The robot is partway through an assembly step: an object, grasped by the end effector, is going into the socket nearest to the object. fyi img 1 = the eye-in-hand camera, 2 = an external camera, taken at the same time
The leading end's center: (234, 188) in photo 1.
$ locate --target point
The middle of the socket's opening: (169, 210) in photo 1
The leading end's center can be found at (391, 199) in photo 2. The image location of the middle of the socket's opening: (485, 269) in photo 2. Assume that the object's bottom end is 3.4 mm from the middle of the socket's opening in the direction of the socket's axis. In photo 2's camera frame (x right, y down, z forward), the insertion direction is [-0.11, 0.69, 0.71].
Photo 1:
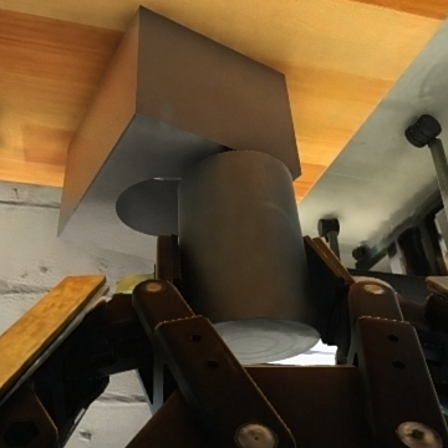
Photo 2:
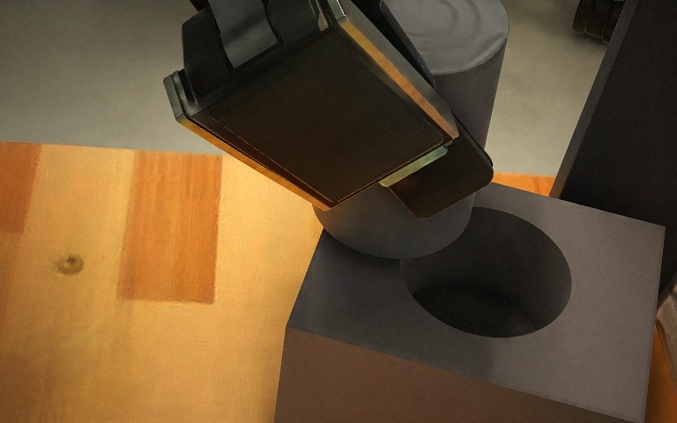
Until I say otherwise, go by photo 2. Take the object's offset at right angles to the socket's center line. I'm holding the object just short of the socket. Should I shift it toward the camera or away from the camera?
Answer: I should shift it toward the camera.
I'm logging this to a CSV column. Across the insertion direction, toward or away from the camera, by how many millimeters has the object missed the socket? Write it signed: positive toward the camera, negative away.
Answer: -13.4
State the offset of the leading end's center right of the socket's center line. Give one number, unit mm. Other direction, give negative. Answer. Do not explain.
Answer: -28.4
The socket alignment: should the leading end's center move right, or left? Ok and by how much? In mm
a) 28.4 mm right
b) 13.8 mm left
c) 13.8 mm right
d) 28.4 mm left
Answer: a
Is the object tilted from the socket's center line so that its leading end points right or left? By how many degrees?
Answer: Right, 2°
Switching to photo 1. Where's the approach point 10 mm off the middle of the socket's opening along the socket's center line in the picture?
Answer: (169, 230)
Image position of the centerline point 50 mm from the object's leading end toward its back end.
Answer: (246, 311)
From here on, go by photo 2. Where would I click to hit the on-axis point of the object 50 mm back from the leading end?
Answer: (412, 52)
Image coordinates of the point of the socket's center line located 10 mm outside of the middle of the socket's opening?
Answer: (493, 243)
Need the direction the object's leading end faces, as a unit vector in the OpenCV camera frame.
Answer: [-0.07, 0.69, 0.72]
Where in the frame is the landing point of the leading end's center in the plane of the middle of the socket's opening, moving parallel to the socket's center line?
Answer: (389, 208)
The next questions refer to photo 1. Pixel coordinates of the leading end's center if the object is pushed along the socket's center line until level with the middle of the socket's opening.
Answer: (233, 181)
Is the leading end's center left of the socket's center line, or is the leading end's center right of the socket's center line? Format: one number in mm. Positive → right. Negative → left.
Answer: 26.0
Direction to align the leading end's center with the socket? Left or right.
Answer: Left
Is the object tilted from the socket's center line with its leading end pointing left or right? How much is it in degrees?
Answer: 0°
